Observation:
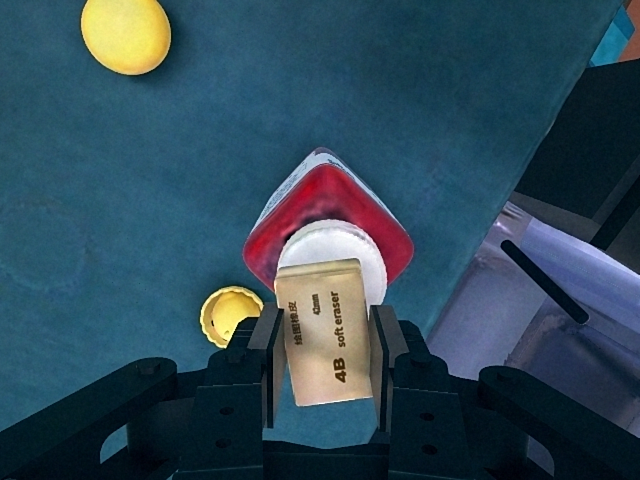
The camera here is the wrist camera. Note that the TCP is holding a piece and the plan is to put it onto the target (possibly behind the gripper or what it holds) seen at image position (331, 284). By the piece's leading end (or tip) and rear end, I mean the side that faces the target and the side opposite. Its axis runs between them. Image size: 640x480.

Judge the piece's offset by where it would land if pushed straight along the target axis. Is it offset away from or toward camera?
Away
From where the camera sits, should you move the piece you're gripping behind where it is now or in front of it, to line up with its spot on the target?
In front
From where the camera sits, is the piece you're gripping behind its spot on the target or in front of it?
Behind
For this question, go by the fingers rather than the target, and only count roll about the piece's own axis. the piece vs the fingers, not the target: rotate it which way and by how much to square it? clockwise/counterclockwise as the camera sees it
clockwise, 9.2°
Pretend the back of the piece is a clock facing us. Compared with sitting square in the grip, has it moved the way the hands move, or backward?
It has moved backward, 9.2°.
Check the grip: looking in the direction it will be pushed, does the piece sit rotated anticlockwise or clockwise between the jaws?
It sits rotated anticlockwise between the jaws.
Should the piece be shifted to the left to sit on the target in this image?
No
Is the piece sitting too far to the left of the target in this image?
Yes
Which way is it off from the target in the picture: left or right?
Left
